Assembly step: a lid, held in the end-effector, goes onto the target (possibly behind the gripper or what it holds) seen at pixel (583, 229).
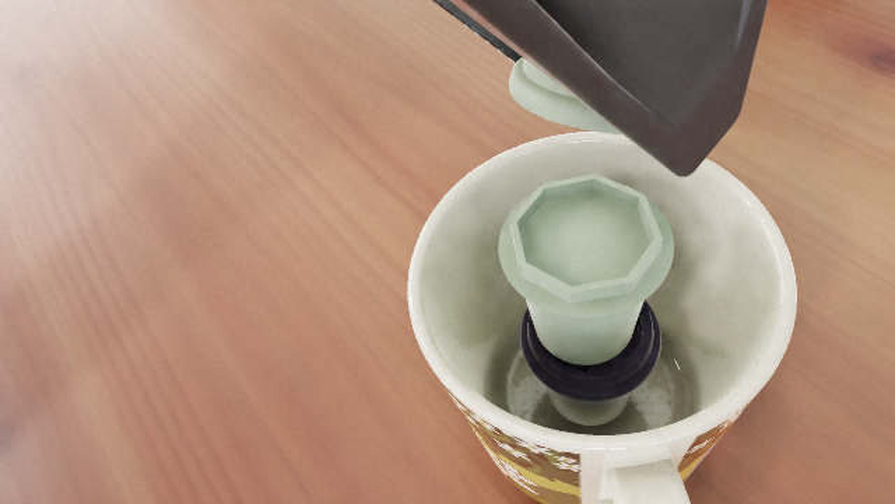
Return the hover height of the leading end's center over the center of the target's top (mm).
29.7 mm

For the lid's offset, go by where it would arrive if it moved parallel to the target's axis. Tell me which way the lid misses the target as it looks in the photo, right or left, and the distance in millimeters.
Right, 5.2 millimeters

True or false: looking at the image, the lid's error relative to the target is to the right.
True

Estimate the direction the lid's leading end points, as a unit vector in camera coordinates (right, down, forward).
[0.01, 0.82, 0.57]

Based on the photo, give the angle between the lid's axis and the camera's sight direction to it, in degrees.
70°

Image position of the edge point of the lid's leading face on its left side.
(509, 83)

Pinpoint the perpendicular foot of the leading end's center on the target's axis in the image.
(583, 121)

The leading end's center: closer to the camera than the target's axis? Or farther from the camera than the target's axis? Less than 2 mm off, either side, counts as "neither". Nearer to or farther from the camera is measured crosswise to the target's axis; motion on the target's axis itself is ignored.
farther

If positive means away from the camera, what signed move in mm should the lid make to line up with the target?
-7.1 mm

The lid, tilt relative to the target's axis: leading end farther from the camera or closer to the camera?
closer

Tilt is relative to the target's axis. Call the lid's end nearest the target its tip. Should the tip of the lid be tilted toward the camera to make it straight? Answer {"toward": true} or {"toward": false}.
{"toward": false}
